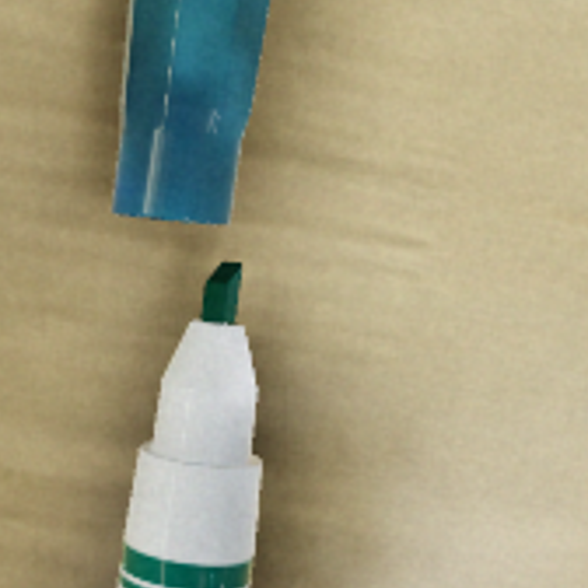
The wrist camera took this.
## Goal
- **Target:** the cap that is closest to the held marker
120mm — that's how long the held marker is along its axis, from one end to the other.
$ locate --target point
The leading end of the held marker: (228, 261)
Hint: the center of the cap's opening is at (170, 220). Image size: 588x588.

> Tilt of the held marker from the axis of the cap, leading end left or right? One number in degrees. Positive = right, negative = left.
-1
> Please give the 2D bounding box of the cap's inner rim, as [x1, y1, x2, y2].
[117, 215, 223, 225]
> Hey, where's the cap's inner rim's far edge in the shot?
(171, 221)
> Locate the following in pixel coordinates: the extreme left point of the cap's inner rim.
(117, 215)
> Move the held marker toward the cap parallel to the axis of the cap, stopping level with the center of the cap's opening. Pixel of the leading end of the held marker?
(233, 226)
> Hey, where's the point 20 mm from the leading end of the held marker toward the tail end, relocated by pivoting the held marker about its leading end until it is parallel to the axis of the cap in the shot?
(206, 419)
